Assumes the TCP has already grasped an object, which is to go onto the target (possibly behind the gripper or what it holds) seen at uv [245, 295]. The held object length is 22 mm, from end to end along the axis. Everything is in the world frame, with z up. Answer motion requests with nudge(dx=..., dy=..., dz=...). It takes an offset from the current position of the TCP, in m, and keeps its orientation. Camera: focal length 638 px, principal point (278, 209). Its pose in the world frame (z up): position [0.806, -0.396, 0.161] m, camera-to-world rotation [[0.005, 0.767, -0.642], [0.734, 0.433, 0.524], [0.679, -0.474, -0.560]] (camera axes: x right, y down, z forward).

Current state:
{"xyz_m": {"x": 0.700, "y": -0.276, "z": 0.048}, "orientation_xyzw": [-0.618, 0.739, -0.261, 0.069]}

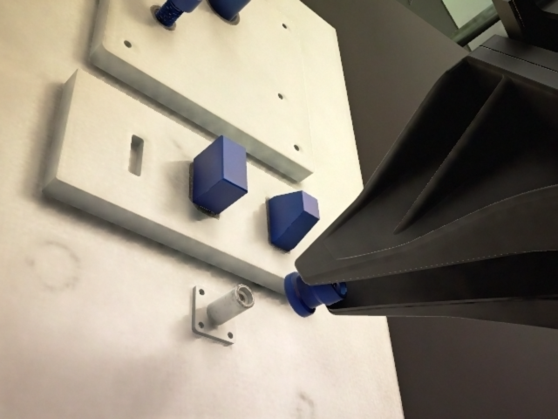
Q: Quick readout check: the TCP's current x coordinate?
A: 0.700 m

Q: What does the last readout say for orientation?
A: [-0.618, 0.739, -0.261, 0.069]

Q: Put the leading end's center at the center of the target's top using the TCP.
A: nudge(dx=-0.005, dy=-0.006, dz=-0.017)
